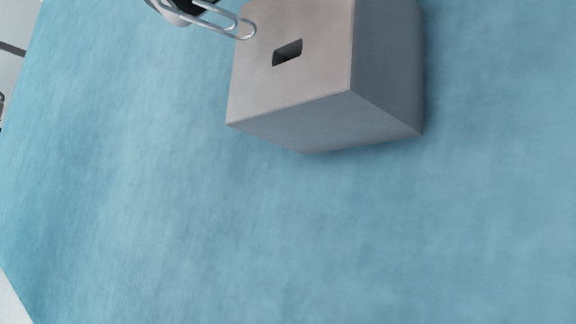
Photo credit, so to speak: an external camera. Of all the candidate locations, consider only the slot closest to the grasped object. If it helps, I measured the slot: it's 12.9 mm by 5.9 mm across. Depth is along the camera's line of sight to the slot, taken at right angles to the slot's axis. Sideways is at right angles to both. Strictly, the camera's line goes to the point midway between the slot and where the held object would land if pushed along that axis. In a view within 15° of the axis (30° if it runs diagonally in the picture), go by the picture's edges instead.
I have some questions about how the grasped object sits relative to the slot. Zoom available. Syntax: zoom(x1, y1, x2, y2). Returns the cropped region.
zoom(180, 0, 360, 180)
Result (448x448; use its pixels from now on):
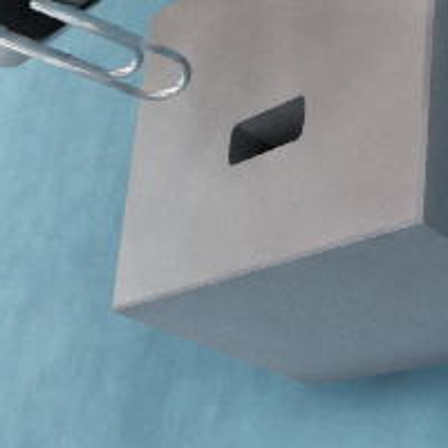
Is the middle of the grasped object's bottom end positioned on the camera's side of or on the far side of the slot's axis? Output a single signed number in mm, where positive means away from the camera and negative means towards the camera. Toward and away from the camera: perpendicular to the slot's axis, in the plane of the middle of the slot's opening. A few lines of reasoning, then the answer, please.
Leading end at (185, 87), slot at (265, 131)
Gap along the axis ≈ 12.7 mm
Pushed straight in, it lands at (262, 134)
Its miss has a component of 0.9 px away from the camera
Scale that way ≈ 4.91 px/mm
Offset = 0.9 / 4.91 = 0.2 mm
Answer: 0.2
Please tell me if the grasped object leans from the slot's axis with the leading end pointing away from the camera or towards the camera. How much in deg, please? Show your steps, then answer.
If it were straight, the grasped object would be seen about 59° from end-on
It's seen about 59° from end-on
Its rear end leans 59 - 59 = 0°
Answer: 0 degrees
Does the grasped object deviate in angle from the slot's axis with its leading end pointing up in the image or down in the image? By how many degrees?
up, 8 degrees
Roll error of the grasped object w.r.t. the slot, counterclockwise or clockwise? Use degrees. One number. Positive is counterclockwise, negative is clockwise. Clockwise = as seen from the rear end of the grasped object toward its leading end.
15
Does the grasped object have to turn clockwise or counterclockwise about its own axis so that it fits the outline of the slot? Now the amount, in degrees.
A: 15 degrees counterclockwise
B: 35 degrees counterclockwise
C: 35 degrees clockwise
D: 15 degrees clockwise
D
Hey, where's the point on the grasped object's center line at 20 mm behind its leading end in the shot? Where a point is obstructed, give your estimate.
(23, 19)
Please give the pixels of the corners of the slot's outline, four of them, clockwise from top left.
(231, 125), (307, 92), (303, 137), (226, 168)
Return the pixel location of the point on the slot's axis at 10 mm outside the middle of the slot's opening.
(205, 94)
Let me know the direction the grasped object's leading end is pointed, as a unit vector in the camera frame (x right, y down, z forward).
[0.75, 0.13, 0.64]
